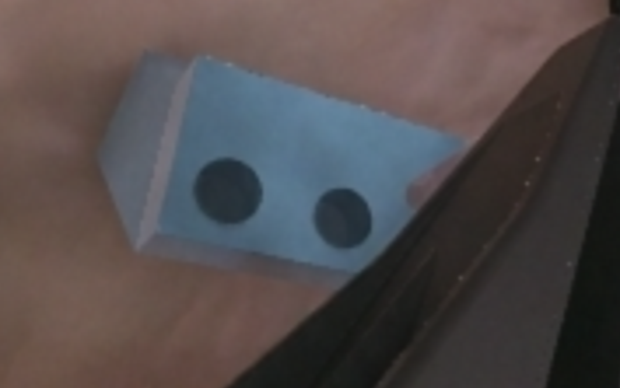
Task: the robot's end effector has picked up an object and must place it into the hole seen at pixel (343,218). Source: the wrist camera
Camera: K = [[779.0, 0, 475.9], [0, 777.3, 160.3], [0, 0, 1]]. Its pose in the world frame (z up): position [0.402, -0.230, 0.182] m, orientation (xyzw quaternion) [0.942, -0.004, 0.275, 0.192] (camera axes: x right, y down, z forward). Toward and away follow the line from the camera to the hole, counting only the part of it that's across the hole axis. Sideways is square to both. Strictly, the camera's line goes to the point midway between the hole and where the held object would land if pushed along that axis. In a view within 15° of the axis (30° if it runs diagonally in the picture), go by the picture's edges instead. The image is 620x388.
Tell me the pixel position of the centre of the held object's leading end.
(414, 200)

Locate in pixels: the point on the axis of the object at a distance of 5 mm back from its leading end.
(429, 191)

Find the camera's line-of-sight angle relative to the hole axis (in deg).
26

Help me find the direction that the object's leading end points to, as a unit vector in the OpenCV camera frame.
[-0.56, 0.35, 0.75]

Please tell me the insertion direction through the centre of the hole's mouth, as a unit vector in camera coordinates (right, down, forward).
[-0.54, 0.26, 0.80]

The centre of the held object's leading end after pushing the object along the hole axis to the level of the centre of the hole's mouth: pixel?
(381, 215)

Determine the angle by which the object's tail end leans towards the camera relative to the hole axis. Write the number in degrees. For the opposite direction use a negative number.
-5

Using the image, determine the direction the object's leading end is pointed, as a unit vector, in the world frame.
[-0.13, -0.65, -0.75]

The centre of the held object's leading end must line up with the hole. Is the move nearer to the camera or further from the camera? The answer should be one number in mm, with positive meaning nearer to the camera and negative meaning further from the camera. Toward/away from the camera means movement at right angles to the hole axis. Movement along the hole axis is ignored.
7

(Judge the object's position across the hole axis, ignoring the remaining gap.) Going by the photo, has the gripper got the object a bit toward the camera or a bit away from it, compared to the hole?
A bit away from the camera, 7 mm.

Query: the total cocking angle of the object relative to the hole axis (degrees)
7
